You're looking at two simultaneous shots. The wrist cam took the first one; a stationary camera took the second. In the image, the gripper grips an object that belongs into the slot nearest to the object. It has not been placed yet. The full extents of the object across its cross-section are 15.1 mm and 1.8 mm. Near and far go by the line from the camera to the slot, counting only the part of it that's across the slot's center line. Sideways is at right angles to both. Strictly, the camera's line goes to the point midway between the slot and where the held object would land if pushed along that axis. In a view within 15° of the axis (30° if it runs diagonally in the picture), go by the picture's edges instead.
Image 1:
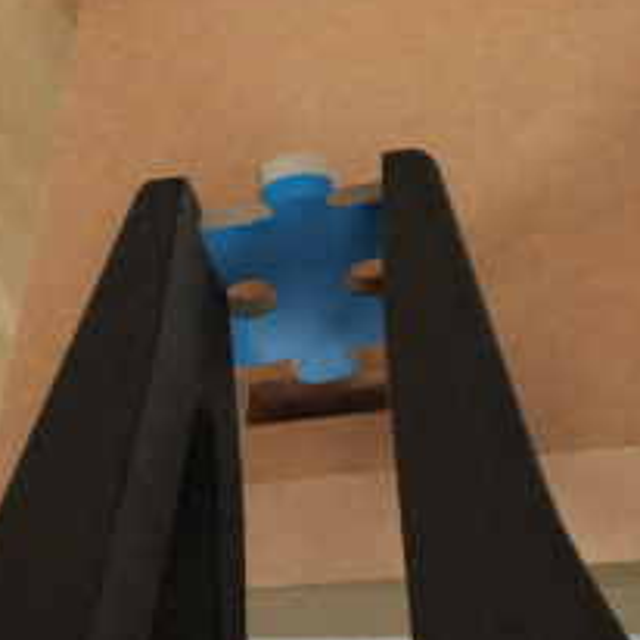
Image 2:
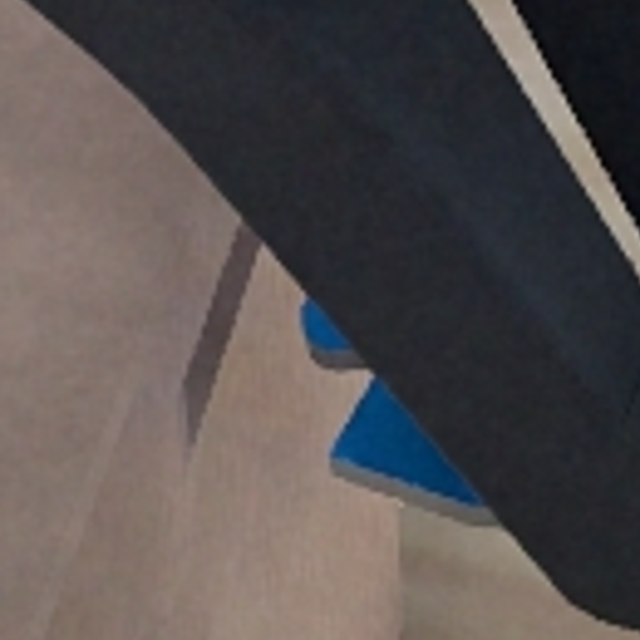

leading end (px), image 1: [325, 372]
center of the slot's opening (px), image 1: [339, 394]
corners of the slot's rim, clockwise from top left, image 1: [249, 384], [435, 360], [434, 404], [245, 426]
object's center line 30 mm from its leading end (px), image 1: [291, 164]
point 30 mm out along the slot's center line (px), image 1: [185, 210]
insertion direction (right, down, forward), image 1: [0.40, 0.57, 0.72]
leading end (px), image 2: [311, 303]
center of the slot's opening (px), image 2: [230, 290]
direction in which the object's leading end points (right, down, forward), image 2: [-0.88, -0.23, 0.42]
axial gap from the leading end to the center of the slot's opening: 3.9 mm
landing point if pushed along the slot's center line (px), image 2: [229, 296]
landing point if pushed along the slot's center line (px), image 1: [343, 393]
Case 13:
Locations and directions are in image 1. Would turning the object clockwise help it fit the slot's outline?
Yes.
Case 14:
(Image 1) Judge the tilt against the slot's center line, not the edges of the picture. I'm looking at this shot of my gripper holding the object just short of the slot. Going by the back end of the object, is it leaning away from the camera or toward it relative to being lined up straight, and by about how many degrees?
Toward the camera, 11°
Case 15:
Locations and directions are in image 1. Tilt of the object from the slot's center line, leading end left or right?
left
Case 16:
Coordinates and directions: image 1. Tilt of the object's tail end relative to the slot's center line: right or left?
right
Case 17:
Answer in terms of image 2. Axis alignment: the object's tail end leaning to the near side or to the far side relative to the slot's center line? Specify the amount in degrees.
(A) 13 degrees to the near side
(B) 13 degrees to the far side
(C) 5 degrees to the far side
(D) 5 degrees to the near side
A
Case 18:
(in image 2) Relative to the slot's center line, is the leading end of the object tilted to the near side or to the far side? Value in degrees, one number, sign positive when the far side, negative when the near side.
13
